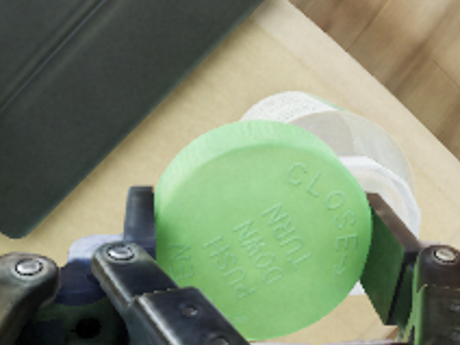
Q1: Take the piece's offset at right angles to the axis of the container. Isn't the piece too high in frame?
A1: Yes

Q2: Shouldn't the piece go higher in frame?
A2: No

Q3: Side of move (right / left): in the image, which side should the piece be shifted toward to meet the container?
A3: Right

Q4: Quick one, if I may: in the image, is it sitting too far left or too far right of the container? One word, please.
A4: left

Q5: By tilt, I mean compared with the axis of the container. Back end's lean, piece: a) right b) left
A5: a

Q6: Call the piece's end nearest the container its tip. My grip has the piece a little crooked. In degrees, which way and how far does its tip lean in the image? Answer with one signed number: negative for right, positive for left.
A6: 3.5°

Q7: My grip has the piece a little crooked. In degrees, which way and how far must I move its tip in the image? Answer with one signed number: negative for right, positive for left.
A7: -3.5°

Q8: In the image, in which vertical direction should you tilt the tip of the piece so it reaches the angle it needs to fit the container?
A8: Down

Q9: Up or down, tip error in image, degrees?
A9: Up 9.1°

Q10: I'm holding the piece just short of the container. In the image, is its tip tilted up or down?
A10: Up
